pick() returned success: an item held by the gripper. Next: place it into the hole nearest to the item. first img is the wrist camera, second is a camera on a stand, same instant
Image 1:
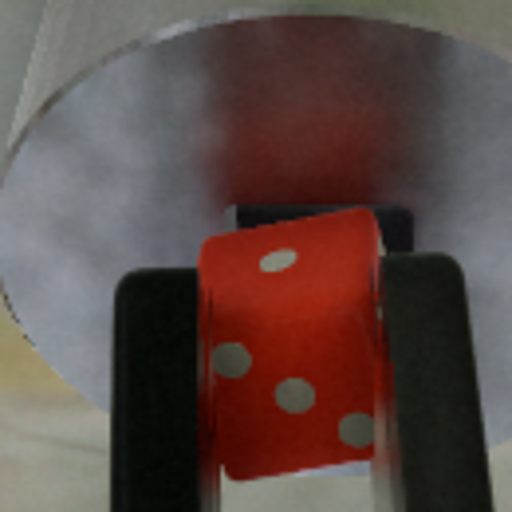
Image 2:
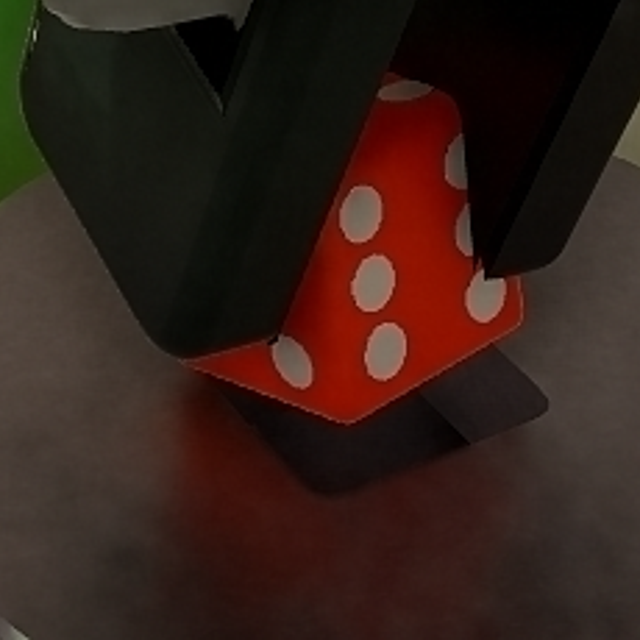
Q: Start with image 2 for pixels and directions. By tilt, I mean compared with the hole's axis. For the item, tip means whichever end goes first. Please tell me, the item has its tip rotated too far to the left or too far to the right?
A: Too far to the right.
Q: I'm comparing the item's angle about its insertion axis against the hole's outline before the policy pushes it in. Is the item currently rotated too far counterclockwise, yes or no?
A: Yes.
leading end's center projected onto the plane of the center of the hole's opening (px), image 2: (348, 379)
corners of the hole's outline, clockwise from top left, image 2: (172, 337), (398, 255), (561, 408), (317, 504)
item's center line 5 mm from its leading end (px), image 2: (334, 271)
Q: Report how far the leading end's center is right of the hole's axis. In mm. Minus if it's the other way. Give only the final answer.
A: -0.8
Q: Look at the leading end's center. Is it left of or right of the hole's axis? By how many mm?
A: left, 0.8 mm
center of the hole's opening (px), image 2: (360, 371)
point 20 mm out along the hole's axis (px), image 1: (310, 459)
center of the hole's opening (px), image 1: (320, 272)
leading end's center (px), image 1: (307, 293)
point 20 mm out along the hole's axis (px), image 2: (362, 92)
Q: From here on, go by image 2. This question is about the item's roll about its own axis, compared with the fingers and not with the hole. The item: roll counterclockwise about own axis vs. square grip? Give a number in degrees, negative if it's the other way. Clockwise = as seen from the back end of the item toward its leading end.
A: 13
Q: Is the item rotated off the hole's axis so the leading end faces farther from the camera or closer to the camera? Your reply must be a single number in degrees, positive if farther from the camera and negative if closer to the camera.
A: -13
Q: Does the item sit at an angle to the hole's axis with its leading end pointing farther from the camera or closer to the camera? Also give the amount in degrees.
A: closer, 13°
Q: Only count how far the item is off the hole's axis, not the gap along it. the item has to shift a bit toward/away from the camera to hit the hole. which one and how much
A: away, 0.7 mm
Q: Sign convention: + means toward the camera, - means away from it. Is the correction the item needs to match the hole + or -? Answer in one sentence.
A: The correction is -.
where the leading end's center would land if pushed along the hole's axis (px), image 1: (308, 273)
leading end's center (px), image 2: (348, 348)
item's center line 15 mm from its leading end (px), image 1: (295, 391)
